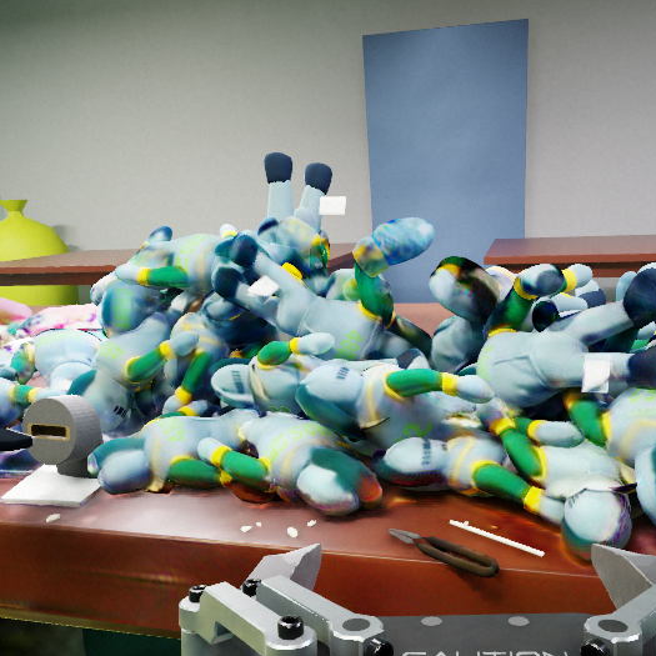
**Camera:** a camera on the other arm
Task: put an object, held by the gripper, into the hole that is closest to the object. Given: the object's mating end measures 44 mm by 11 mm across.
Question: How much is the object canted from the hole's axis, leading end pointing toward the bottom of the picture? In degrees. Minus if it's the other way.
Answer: 0
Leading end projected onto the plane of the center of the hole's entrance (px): (48, 431)
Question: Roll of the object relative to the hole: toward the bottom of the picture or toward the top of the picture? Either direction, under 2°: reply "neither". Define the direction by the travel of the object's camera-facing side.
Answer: Down
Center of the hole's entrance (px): (48, 431)
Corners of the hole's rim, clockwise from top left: (31, 424), (65, 427), (66, 439), (31, 436)
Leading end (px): (21, 436)
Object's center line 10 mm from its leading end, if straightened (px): (12, 438)
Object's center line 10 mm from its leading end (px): (11, 438)
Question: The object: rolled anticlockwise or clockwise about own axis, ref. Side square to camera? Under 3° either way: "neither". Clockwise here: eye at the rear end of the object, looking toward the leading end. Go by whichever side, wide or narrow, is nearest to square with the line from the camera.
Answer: Clockwise
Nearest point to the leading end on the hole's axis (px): (21, 436)
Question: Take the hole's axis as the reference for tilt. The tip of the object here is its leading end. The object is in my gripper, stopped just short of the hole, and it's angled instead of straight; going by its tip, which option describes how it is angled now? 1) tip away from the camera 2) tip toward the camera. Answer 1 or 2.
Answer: 2
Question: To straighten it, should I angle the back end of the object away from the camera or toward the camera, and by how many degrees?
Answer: Toward the camera, 4 degrees
